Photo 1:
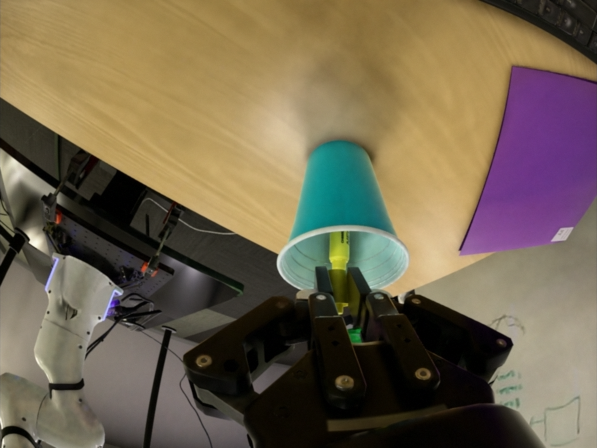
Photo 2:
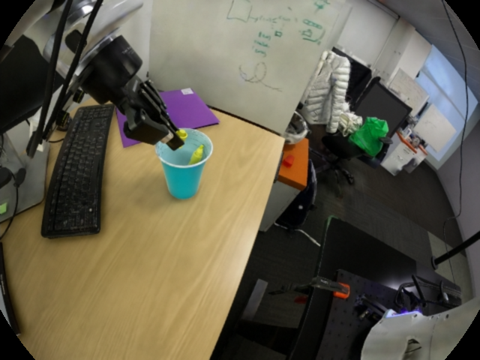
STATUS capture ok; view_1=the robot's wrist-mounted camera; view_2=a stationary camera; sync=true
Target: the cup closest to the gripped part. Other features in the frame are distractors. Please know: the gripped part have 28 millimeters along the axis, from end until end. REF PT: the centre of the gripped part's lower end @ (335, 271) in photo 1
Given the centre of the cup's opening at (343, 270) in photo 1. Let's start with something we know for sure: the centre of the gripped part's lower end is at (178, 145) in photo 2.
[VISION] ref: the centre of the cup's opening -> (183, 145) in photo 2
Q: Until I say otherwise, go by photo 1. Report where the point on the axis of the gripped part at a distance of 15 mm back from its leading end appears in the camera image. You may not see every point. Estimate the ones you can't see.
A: (335, 294)
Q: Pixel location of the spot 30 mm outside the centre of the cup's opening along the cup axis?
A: (344, 309)
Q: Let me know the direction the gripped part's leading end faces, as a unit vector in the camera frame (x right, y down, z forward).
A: [0.02, -0.90, 0.43]
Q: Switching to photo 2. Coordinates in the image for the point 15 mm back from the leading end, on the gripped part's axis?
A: (180, 137)
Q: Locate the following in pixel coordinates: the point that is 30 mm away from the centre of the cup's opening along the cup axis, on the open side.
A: (184, 130)
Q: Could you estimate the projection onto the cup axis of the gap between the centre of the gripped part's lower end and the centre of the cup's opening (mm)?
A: 7.4
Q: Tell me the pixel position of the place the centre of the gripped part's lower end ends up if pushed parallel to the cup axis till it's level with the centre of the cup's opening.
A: (178, 148)
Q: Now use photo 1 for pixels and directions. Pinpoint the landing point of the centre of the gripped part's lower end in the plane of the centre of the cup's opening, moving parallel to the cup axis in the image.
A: (335, 262)
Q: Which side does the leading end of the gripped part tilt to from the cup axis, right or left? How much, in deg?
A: 1 degree left
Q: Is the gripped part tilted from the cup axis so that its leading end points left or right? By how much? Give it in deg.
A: 1 degree left
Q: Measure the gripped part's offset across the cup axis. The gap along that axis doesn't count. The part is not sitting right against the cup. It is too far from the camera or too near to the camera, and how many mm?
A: Too near to the camera, by 11.7 mm.
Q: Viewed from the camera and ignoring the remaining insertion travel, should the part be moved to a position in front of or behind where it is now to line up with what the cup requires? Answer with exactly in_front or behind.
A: behind
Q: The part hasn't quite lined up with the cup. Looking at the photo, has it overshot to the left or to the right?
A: It has overshot to the left.
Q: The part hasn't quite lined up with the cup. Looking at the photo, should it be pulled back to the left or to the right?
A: It should be pulled back to the right.
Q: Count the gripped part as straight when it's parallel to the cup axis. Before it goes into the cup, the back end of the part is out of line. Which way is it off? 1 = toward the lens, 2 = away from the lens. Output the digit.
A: 2
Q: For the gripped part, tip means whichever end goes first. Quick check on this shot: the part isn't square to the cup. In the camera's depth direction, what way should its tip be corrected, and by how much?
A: Away from the camera, 14°
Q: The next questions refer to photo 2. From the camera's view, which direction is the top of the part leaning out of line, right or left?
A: Right
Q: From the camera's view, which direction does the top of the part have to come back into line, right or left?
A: Left
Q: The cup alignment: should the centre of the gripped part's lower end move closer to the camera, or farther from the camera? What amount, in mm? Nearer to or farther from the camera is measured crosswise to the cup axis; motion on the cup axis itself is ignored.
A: 9.1 mm farther
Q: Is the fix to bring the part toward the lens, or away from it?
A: Away from the lens, 9.1 mm.
